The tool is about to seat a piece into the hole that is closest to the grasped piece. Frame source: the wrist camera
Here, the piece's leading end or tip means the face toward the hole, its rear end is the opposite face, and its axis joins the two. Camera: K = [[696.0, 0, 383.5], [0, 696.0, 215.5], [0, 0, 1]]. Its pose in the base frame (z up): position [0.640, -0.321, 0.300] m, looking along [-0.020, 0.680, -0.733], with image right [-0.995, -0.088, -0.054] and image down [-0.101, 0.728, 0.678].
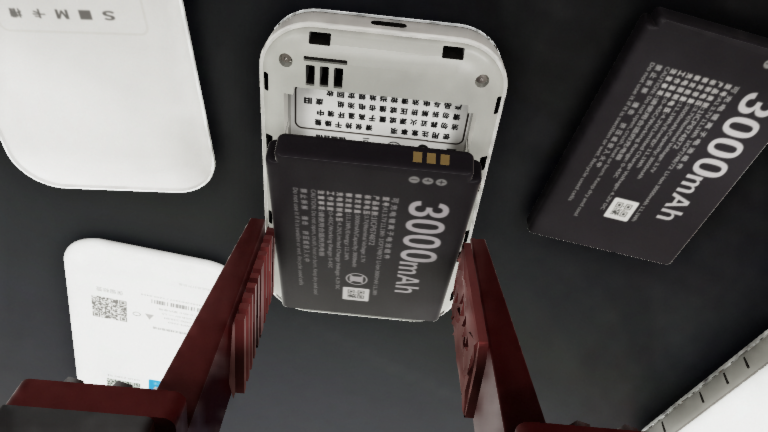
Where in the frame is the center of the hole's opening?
[370, 208]

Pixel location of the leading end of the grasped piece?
[368, 231]

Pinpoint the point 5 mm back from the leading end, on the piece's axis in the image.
[366, 247]

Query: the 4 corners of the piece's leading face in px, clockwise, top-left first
[268, 130], [484, 152], [439, 303], [284, 288]

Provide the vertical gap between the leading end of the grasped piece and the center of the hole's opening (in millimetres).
14.6 mm

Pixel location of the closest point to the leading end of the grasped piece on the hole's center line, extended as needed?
[366, 244]

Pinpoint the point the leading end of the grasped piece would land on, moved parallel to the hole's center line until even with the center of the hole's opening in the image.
[371, 195]

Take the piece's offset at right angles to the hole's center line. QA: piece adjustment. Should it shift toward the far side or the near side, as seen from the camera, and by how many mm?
Far side, 4.8 mm

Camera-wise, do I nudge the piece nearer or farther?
farther

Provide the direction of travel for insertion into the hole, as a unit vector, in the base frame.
[0.00, 0.00, -1.00]

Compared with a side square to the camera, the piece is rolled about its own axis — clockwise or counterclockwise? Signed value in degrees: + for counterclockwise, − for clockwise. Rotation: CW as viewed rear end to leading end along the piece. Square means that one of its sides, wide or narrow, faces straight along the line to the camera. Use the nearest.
0

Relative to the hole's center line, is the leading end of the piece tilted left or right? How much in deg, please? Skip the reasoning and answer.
0°

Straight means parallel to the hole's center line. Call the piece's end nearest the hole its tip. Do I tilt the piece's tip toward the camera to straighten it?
No.

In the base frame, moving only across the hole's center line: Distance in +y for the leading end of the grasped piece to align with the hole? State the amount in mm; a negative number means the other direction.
4.8

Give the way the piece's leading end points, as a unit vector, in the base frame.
[0.00, -0.23, -0.97]

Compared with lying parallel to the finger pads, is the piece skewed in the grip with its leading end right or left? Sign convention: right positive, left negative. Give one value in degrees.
1
